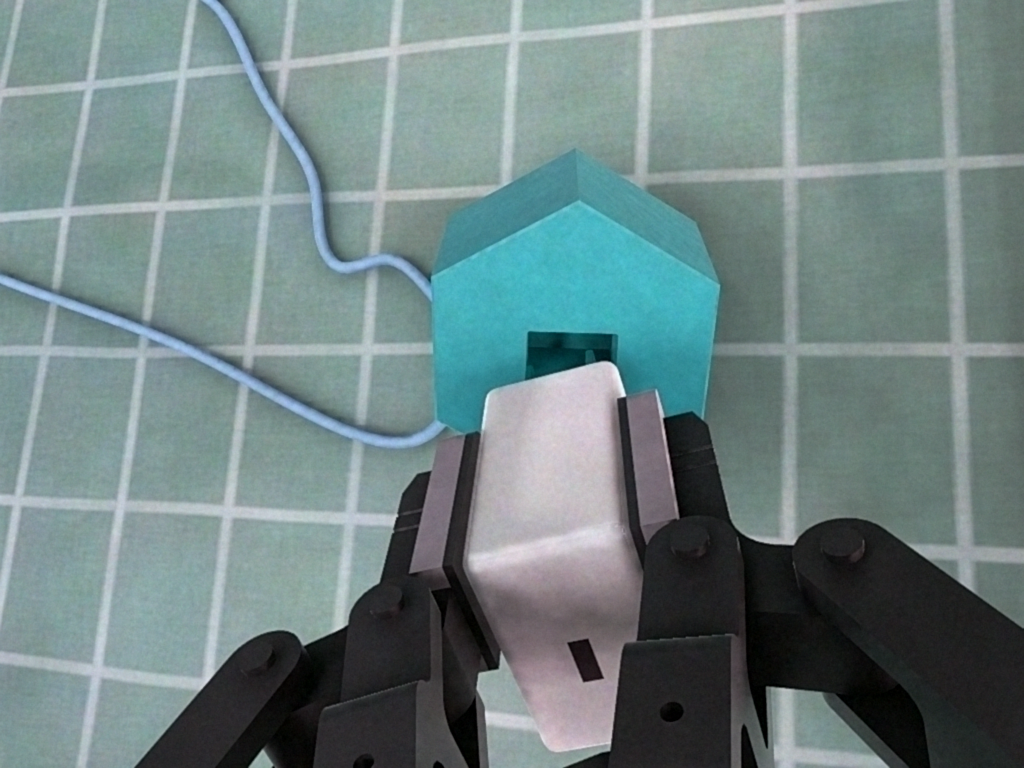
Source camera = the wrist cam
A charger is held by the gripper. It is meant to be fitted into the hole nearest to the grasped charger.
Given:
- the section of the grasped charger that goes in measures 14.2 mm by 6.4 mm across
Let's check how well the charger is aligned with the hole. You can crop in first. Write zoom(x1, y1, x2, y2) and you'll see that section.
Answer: zoom(450, 280, 720, 550)
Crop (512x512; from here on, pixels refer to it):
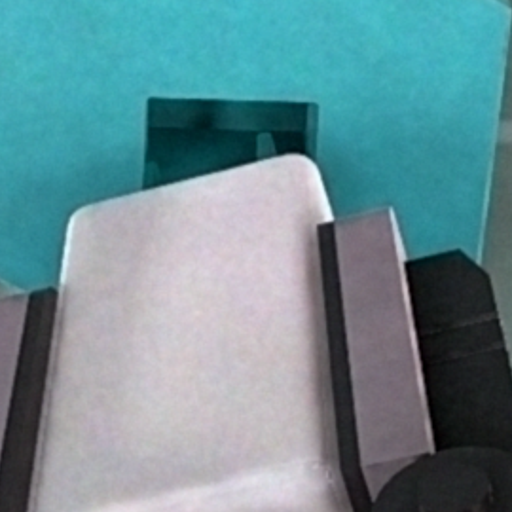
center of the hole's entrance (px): (230, 145)
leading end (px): (214, 170)
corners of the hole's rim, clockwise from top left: (145, 97), (319, 102), (313, 192), (143, 187)
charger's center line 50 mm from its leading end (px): (209, 468)
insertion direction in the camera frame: [0.04, -0.48, 0.88]
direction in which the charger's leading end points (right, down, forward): [0.05, -0.52, 0.86]
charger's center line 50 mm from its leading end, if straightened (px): (218, 446)
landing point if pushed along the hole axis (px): (213, 149)

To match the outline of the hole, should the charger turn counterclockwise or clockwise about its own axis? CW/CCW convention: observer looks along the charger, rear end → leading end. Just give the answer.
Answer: clockwise

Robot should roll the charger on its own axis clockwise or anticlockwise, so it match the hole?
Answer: clockwise

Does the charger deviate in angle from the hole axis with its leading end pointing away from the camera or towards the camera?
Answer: towards

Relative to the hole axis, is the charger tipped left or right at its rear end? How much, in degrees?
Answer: left, 0.9°

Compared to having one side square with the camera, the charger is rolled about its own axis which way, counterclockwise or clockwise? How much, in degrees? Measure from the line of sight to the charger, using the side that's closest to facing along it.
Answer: counterclockwise, 17.5°

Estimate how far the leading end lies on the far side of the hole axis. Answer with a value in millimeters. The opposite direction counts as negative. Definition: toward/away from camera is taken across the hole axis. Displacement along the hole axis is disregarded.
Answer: +0.4
